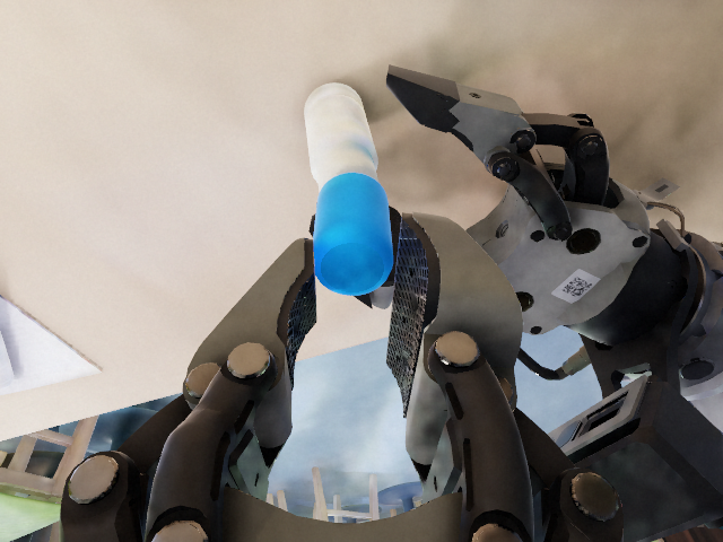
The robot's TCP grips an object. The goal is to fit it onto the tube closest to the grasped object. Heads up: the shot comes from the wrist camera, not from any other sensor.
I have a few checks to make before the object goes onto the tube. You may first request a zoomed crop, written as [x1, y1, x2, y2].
[250, 150, 450, 350]
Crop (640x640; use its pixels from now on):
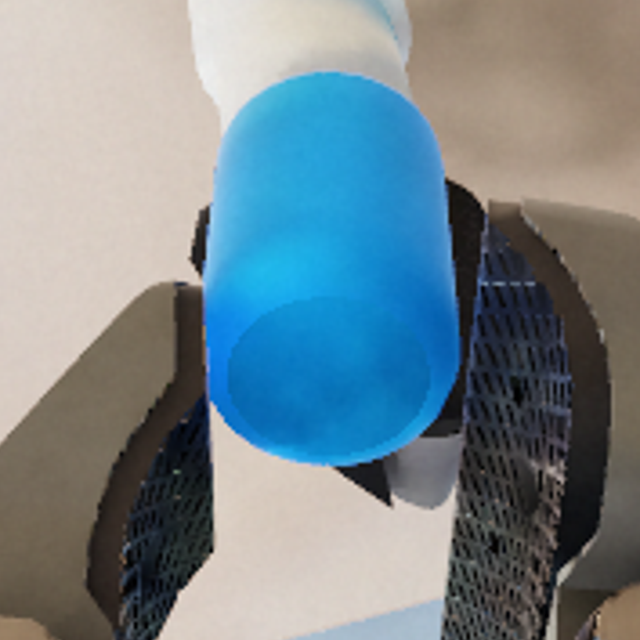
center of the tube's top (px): [322, 137]
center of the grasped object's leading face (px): [329, 173]
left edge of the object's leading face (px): [218, 189]
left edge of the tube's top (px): [225, 157]
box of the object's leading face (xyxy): [216, 70, 442, 266]
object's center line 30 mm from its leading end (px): [328, 339]
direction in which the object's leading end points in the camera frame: [-0.01, -0.63, 0.78]
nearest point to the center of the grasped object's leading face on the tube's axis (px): [329, 172]
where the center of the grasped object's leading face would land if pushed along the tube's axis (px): [322, 139]
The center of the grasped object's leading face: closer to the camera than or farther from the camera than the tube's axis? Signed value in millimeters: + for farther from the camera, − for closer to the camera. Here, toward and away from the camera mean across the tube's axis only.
0
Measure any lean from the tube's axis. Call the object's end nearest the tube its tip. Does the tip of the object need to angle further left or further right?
Further left
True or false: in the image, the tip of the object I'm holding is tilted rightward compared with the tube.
True
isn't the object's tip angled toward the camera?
no
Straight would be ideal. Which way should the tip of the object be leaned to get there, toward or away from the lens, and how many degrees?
Toward the lens, 10°
